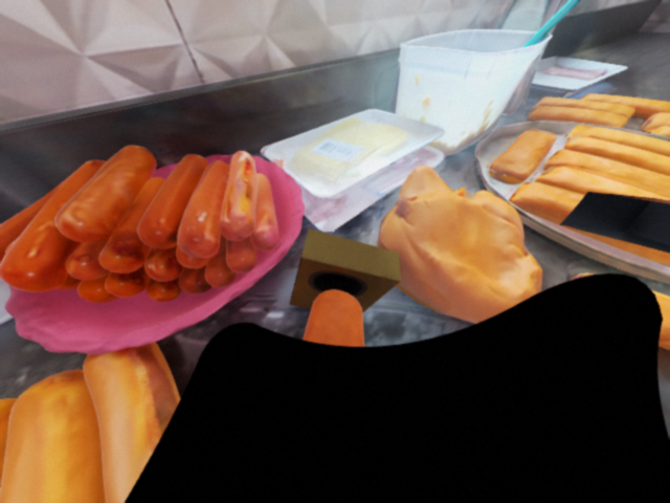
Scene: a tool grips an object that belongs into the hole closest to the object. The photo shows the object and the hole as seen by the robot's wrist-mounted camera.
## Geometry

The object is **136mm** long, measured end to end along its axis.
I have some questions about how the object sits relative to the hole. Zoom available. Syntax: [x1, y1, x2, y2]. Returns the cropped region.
[260, 210, 410, 360]
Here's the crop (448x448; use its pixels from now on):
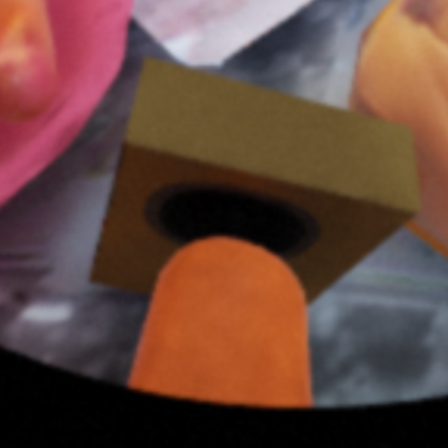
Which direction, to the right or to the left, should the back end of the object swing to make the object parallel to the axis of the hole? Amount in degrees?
1 degree left
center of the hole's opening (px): (231, 225)
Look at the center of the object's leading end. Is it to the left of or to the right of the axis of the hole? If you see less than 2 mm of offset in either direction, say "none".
none
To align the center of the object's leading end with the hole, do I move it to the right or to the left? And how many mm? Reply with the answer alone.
1 mm left
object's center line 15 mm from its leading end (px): (224, 331)
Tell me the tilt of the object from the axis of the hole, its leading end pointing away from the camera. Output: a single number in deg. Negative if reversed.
1
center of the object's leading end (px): (232, 245)
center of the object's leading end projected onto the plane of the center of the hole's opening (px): (235, 207)
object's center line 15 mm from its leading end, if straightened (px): (223, 331)
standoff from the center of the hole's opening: 8 mm
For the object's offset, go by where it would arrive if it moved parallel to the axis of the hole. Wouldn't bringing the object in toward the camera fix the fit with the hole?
No
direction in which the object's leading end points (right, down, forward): [0.09, -0.78, 0.62]
